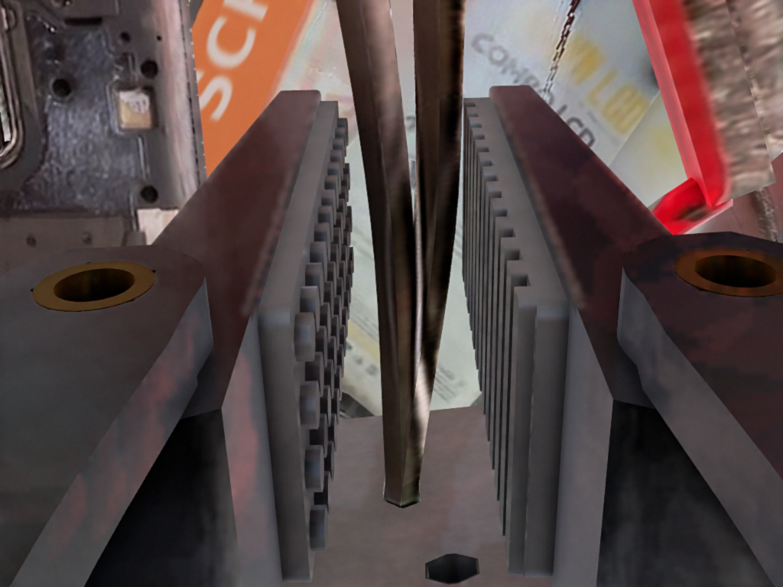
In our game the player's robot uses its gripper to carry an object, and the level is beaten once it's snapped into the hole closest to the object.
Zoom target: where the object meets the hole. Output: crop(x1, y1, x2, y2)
crop(220, 137, 670, 587)
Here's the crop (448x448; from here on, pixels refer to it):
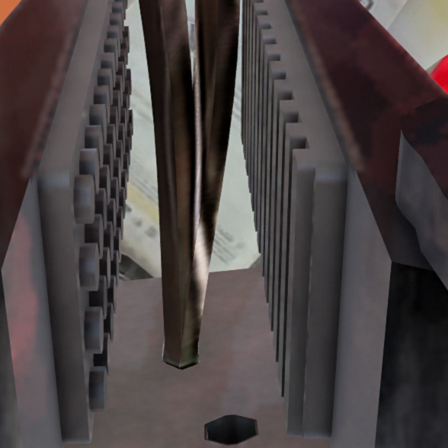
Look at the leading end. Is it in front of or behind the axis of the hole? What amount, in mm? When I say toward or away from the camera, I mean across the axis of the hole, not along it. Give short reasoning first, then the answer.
Leading end at [180, 358], hole at [230, 429]
Gap along the axis ≈ 11.8 mm
Pushed straight in, it lands at [190, 431]
Its miss has a component of 2.9 px away from the viewer
Scale that way ≈ 4.16 px/mm
Offset = 2.9 / 4.16 = 0.7 mm
So: behind, 0.7 mm
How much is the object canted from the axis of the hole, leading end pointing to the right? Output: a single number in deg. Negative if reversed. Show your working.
Leading end at [180, 358]
30 mm back along its center line: [184, 164]
If it were straight, that would be at [154, 151]
The difference has a component of 28.9 px to the right
At about 7.99 px/mm, that's 28.9 / 7.99 = 3.6 mm
Its back end leans asin(3.6 / 30) = 7° that way, so its leading end points to the left
So: -7
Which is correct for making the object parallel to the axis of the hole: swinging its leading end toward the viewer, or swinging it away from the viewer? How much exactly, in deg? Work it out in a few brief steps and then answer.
If it were straight, the object would be seen about 60° from end-on
It's seen about 51° from end-on
Its back end leans 60 - 51 = 9° toward the viewer, so its leading end points away from the viewer
So: toward, 9 degrees
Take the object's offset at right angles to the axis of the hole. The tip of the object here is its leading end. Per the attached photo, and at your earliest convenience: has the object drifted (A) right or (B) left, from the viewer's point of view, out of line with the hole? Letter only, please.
B
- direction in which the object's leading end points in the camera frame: [-0.01, 0.89, 0.45]
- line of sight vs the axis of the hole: 56 degrees
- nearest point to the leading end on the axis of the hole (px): [222, 355]
